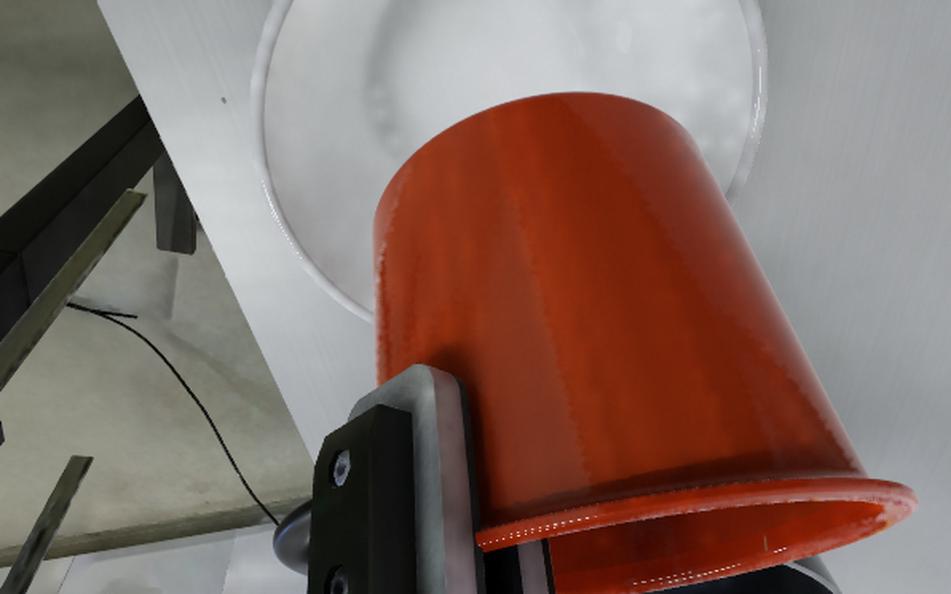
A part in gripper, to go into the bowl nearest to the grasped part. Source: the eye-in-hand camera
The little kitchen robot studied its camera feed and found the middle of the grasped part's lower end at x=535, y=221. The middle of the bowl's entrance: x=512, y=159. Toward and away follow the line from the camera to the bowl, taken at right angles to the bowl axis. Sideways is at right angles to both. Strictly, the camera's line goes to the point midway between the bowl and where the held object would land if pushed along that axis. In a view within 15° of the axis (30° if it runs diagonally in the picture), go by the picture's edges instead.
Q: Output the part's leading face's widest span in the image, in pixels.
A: 331
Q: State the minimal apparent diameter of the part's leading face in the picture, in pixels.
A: 210
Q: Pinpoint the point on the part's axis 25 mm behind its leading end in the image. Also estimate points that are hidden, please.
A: x=556, y=308
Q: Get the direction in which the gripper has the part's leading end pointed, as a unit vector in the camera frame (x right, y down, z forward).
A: [-0.12, -0.85, 0.52]
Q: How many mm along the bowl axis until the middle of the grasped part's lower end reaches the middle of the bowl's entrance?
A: 18.4 mm
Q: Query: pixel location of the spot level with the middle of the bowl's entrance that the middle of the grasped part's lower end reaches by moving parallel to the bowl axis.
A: x=522, y=189
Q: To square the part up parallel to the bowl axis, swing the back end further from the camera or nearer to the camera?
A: Nearer
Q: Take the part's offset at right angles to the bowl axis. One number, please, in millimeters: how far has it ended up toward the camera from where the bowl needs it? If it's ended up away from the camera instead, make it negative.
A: -9.2 mm
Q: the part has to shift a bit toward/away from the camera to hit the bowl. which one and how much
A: toward, 9.2 mm
